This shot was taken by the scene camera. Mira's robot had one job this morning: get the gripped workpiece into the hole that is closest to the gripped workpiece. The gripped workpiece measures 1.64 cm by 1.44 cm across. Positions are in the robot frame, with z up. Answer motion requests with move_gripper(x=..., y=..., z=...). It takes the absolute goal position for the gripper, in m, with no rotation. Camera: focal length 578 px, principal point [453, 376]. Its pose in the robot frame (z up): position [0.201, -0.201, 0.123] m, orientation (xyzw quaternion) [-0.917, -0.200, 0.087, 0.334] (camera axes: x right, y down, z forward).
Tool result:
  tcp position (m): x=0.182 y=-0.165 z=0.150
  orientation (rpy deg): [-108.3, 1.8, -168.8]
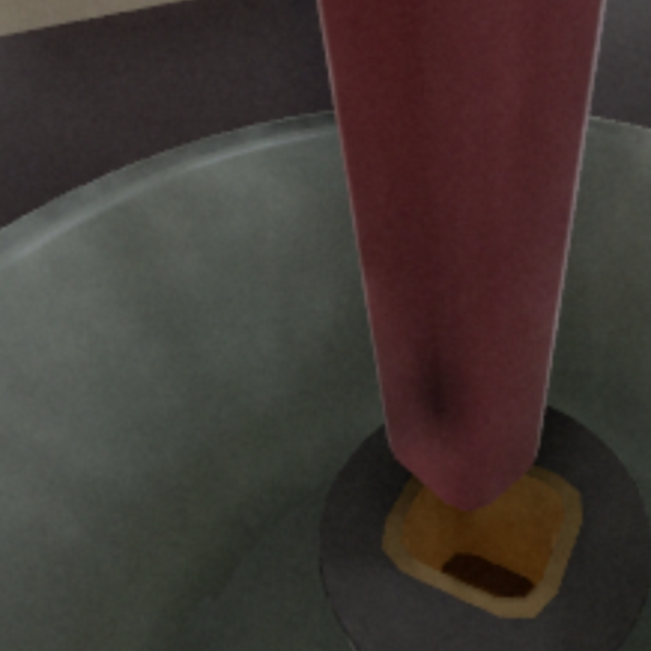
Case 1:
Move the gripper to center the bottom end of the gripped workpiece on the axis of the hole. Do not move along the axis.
move_gripper(x=0.187, y=-0.169, z=0.150)

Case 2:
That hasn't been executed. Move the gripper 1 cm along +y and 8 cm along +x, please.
move_gripper(x=0.262, y=-0.155, z=0.150)
